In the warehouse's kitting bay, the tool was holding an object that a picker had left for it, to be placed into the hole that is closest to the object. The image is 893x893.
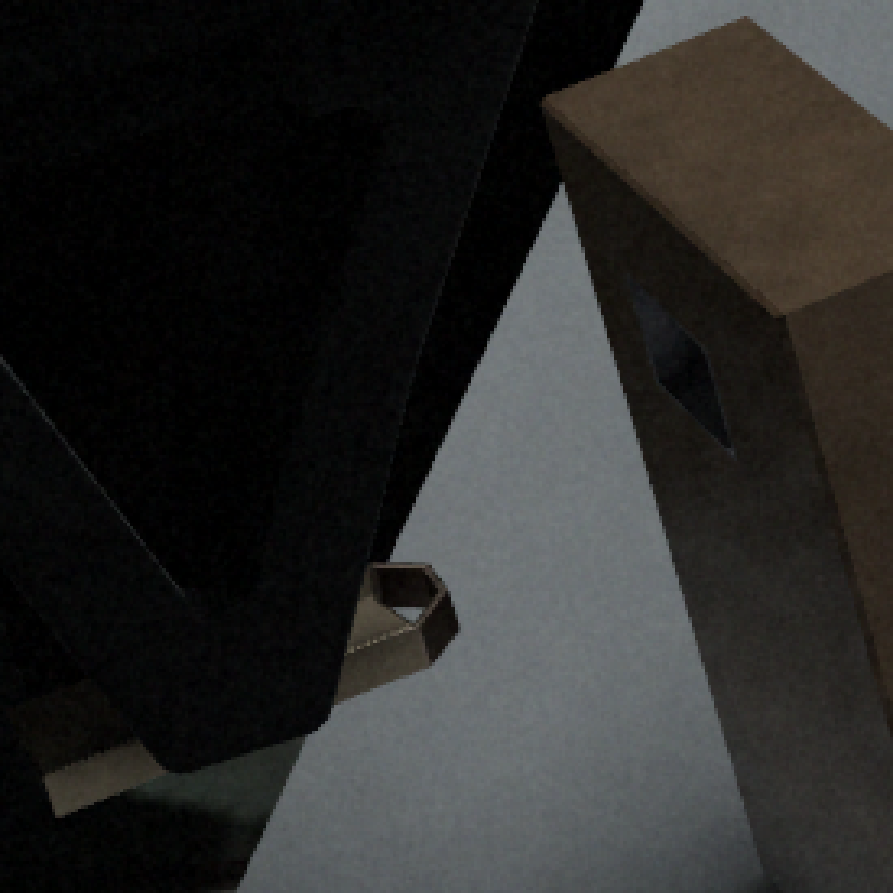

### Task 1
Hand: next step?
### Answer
Turn the object 4 degrees anticlockwise, as seen from its tail end. Move the object 10 mm toward the top of the picture. Then slide it straight in.
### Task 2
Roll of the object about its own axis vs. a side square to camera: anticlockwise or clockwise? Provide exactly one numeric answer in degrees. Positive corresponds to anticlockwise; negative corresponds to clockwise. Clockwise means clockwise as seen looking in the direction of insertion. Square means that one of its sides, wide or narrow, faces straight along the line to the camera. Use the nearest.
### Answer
-33
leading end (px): (445, 596)
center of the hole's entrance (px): (680, 366)
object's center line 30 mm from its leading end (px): (115, 730)
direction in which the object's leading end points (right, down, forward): [0.92, -0.36, 0.18]
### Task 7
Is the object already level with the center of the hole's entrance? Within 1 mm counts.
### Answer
no
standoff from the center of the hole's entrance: 27 mm
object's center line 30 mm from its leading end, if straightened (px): (117, 734)
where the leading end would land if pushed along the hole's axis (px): (730, 477)
